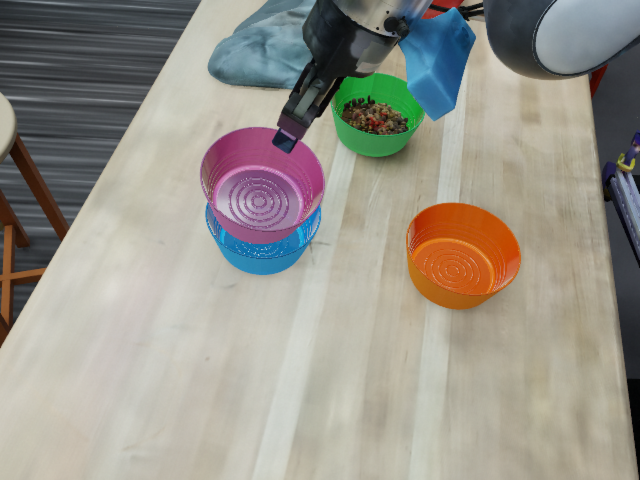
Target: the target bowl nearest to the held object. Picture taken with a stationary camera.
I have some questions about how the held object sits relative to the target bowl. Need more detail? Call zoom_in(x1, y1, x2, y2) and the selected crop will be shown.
zoom_in(120, 130, 340, 350)
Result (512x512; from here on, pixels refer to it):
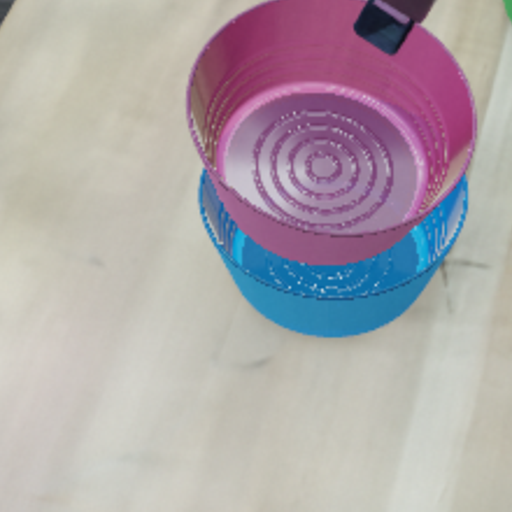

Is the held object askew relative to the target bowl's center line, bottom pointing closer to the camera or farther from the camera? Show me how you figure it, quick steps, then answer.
If it were straight, the held object would be seen about 41° from end-on
It's seen about 33° from end-on
Its top leans 41 - 33 = 8° closer to the camera, so its bottom points farther from the camera
Answer: Farther

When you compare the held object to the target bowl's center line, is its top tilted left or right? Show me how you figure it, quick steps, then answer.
Bottom at (321, 172)
50 mm back along its center line: (335, 107)
If it were straight, that would be at (322, 92)
The difference has a component of 13.0 px right
At about 2.45 px/mm, that's 13.0 / 2.45 = 5.3 mm
Its top leans asin(5.3 / 50) = 6° that way, so its bottom points left
Answer: Right

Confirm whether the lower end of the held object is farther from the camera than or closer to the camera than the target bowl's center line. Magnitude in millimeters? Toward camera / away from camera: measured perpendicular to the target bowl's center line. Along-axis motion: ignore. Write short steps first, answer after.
Bottom at (321, 172), target bowl at (334, 189)
Gap along the axis ≈ 12.3 mm
Pushed straight in, it lands at (321, 190)
Its miss has a component of 0.7 px closer to the camera
Scale that way ≈ 1.72 px/mm
Offset = 0.7 / 1.72 = 0.4 mm
Answer: Closer, 0.4 mm
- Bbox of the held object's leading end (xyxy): [213, 84, 427, 266]
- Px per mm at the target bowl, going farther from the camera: 1.7
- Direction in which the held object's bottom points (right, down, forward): [-0.20, 0.48, 0.86]
